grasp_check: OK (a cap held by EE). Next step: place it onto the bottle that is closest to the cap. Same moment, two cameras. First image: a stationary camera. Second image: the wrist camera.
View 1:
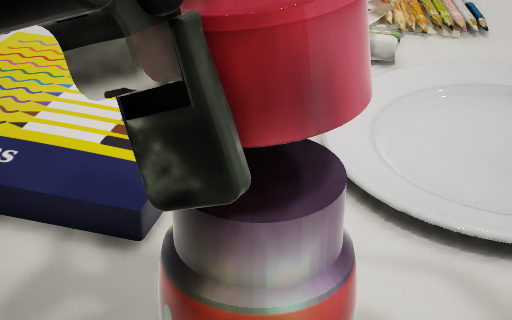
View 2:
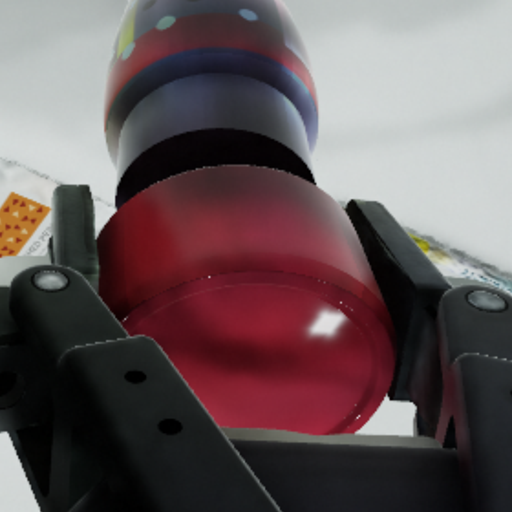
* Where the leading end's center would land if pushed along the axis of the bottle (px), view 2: (215, 205)
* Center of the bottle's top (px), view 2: (215, 205)
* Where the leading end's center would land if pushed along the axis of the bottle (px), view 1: (258, 171)
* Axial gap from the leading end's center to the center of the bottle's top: 18.5 mm
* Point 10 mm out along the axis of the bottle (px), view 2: (218, 241)
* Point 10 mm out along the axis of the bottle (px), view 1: (259, 134)
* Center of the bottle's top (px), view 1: (259, 171)
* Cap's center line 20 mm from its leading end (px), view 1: (249, 14)
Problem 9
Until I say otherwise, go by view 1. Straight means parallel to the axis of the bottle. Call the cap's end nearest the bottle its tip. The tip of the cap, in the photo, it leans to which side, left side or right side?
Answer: right
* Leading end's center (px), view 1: (259, 101)
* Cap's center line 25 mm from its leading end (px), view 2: (237, 373)
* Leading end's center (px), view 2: (221, 273)
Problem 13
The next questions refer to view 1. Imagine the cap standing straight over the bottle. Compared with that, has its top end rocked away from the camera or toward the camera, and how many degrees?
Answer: Away from the camera, 5 degrees.
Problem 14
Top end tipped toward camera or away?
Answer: away
